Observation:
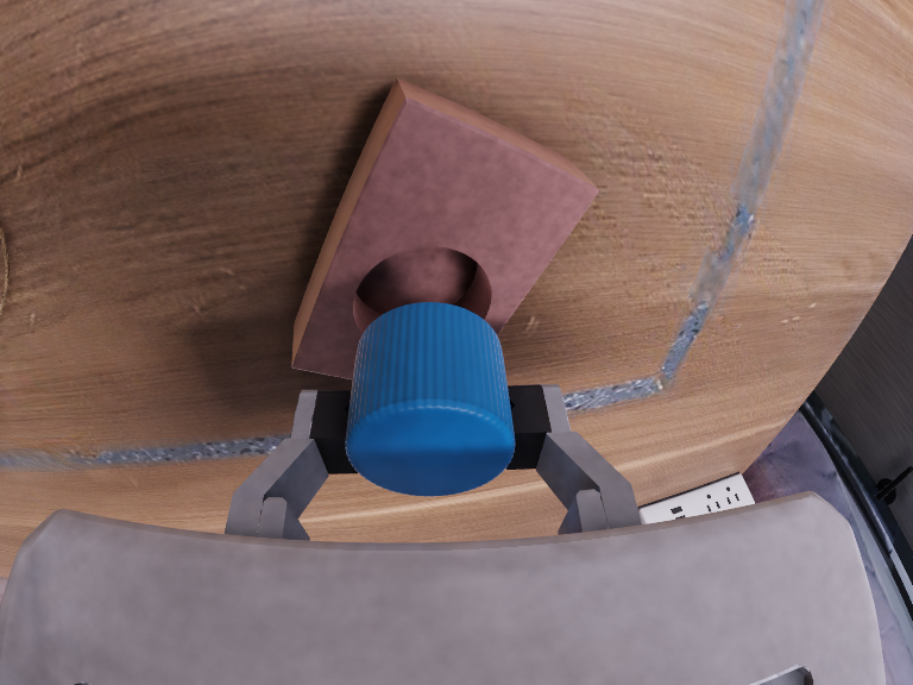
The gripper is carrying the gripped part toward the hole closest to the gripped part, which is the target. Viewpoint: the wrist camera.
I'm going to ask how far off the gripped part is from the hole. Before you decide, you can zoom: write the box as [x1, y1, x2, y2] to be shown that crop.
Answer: [240, 170, 570, 500]
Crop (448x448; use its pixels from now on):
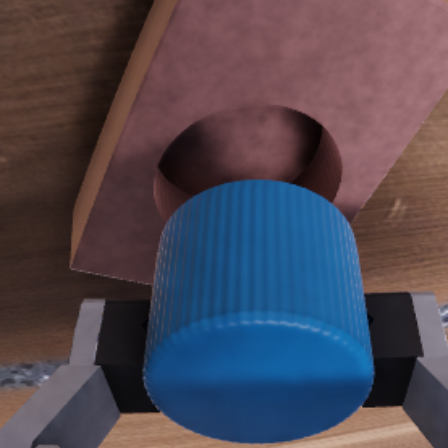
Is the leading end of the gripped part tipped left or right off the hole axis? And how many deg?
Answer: Right, 9 degrees
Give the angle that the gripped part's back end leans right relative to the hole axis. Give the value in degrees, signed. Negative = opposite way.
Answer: -9
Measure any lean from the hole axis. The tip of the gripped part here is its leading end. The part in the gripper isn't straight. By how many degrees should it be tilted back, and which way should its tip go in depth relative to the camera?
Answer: 3°, tip toward the camera
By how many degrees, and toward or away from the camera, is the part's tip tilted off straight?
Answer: 3 degrees, away from the camera.
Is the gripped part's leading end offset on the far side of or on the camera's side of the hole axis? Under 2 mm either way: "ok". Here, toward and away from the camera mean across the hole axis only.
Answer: Camera's side
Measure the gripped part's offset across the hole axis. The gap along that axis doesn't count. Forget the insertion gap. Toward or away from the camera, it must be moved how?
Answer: Away from the camera
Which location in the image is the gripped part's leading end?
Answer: [257, 257]
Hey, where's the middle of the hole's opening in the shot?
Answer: [249, 185]
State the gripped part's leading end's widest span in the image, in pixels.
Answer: 197 px
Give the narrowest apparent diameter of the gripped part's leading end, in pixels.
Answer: 141 px
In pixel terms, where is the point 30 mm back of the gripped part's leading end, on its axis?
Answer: [258, 376]
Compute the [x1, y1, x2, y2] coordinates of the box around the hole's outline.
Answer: [153, 103, 342, 252]
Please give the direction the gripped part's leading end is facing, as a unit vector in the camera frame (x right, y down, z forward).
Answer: [-0.05, -0.68, 0.73]
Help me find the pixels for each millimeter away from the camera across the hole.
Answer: 3.1
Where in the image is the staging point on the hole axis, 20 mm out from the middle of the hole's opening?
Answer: [263, 242]
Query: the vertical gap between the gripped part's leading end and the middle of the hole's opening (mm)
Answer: 26.3 mm
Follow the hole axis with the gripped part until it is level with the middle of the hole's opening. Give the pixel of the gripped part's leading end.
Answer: [239, 179]
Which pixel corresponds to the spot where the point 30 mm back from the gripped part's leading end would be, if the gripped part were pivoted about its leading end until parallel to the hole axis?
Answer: [285, 376]
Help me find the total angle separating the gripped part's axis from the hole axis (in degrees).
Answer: 9 degrees
